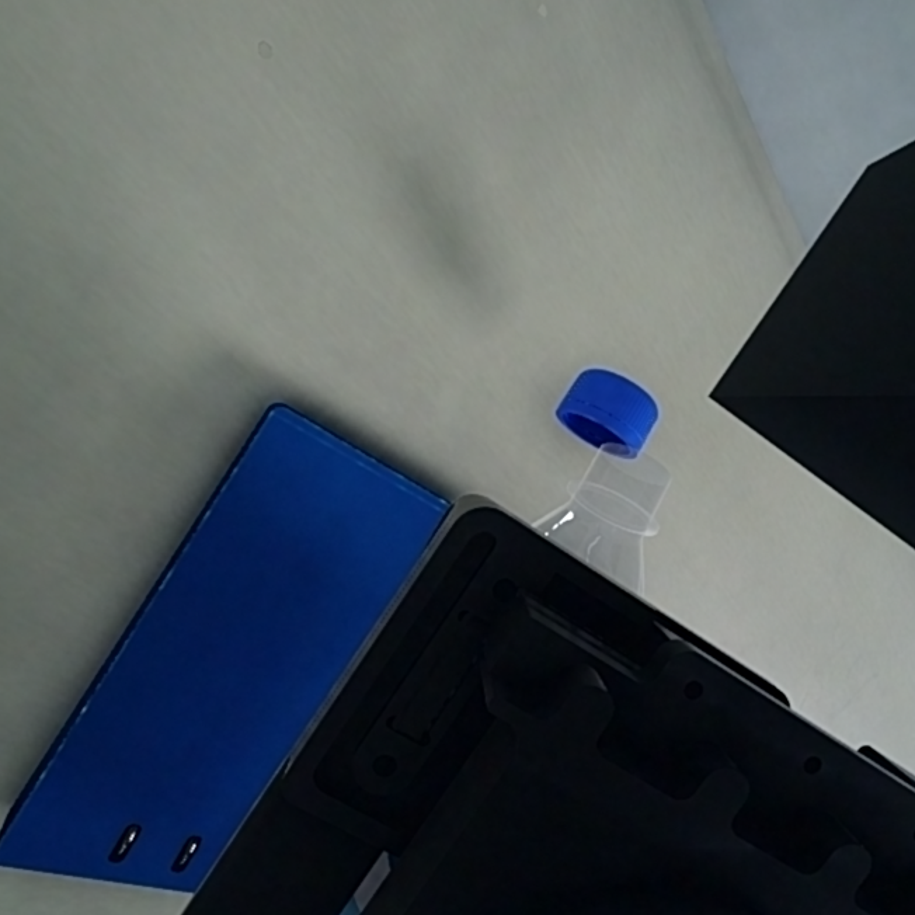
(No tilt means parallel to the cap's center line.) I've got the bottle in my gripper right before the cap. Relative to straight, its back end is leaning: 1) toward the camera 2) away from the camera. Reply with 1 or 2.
1
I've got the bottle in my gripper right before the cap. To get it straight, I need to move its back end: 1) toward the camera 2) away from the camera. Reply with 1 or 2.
2
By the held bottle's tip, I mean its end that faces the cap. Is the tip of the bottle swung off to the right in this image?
No.
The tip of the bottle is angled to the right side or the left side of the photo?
It is angled to the left side.
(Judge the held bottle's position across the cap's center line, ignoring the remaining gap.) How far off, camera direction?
4 mm too close to the camera.
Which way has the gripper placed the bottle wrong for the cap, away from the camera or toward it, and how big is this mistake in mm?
Toward the camera, 4 mm.
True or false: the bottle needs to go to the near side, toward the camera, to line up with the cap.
False
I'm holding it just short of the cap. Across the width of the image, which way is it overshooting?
To the right.
